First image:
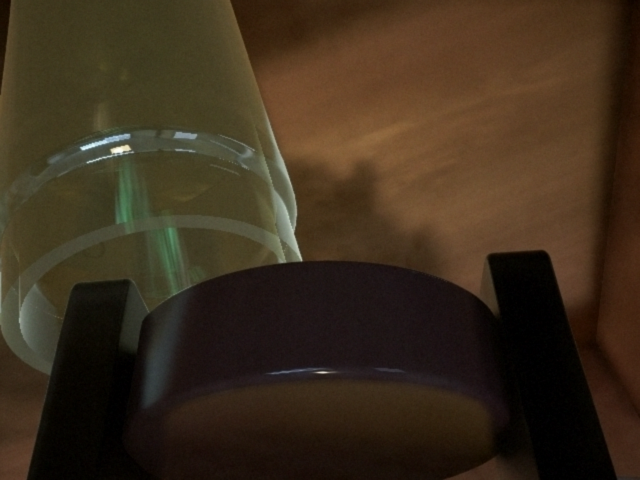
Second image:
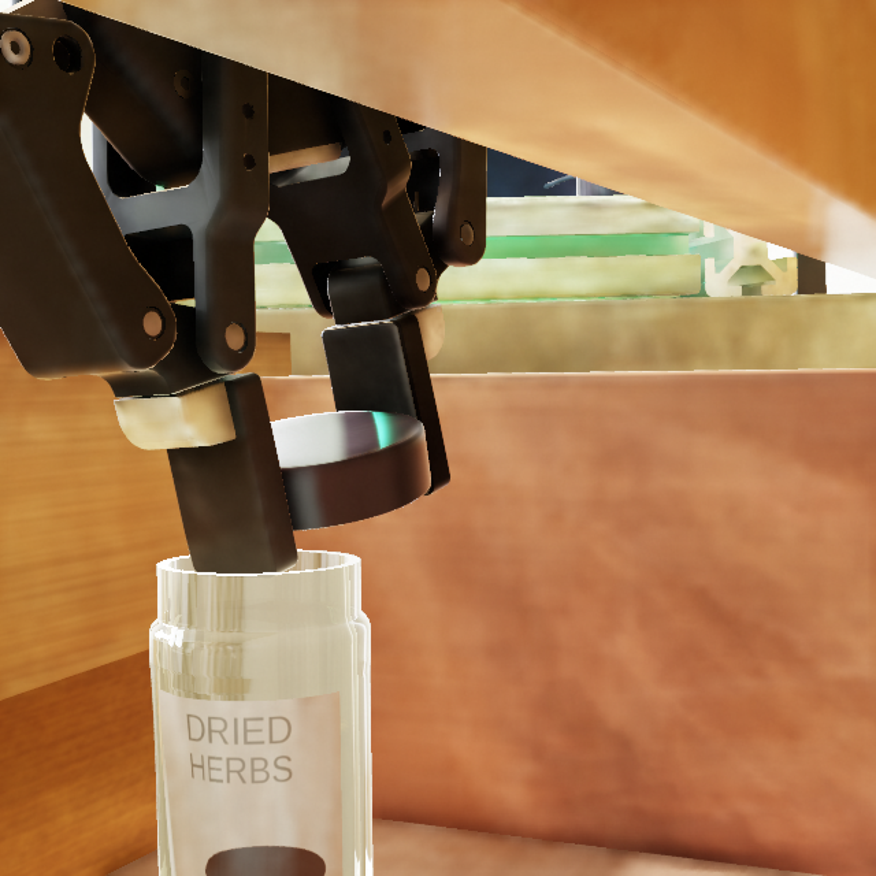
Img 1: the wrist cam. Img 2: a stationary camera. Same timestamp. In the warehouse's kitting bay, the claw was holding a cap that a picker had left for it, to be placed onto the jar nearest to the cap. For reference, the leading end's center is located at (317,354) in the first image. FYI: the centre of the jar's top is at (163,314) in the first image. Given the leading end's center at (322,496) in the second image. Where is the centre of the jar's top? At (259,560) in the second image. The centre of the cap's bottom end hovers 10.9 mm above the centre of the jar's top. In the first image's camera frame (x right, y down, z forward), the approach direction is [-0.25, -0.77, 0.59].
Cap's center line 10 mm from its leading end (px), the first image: (320,434)
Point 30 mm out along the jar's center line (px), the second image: (254,403)
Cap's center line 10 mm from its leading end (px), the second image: (315,447)
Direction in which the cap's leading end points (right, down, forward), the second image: [0.12, 0.96, 0.24]
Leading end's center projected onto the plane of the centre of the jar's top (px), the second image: (323,550)
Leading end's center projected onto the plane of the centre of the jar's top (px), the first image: (296,282)
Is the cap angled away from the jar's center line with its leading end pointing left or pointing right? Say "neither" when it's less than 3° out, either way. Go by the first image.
Right
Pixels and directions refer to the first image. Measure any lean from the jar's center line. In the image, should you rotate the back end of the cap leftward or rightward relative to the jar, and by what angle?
Rightward, 12°
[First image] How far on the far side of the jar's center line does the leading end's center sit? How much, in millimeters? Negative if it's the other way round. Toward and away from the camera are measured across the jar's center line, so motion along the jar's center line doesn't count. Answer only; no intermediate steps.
-1
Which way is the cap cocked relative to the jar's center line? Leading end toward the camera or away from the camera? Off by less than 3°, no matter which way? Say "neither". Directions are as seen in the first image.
Toward
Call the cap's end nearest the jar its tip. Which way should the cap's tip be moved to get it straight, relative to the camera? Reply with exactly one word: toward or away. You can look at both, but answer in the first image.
away
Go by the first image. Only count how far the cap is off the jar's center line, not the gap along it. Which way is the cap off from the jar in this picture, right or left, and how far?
Right, 18 mm
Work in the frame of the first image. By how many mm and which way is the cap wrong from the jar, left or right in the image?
18 mm right
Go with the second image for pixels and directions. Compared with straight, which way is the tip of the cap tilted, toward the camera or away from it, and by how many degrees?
Away from the camera, 11°
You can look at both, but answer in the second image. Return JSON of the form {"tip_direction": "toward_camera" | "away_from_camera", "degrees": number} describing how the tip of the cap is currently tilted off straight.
{"tip_direction": "away_from_camera", "degrees": 11}
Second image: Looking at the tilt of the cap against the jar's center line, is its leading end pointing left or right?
Right
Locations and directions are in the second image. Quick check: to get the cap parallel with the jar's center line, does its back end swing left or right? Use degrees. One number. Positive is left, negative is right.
-6
